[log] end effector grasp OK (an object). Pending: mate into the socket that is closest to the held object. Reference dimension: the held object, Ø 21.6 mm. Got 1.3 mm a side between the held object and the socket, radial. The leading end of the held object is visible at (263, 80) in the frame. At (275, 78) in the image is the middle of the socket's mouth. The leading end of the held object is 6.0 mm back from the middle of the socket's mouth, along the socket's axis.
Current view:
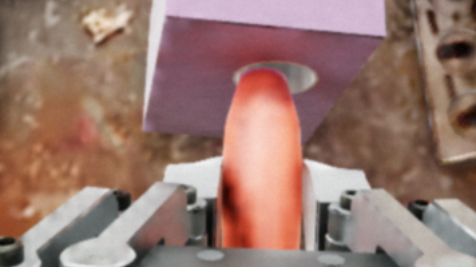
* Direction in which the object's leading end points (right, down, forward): [0.05, -0.85, 0.52]
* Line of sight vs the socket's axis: 66 deg
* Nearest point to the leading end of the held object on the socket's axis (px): (275, 96)
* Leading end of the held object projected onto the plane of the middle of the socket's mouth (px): (263, 61)
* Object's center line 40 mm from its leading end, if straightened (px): (261, 214)

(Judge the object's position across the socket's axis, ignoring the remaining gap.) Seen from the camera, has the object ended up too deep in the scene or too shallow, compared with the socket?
Too shallow

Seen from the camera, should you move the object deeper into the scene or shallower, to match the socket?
Deeper

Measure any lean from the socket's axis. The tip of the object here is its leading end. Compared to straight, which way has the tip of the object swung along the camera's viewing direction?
Away from the camera

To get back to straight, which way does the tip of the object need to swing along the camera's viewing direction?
Toward the camera

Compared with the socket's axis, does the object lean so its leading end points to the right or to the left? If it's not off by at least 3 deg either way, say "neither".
neither

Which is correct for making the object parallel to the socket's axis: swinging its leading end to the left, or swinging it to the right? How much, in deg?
0 deg
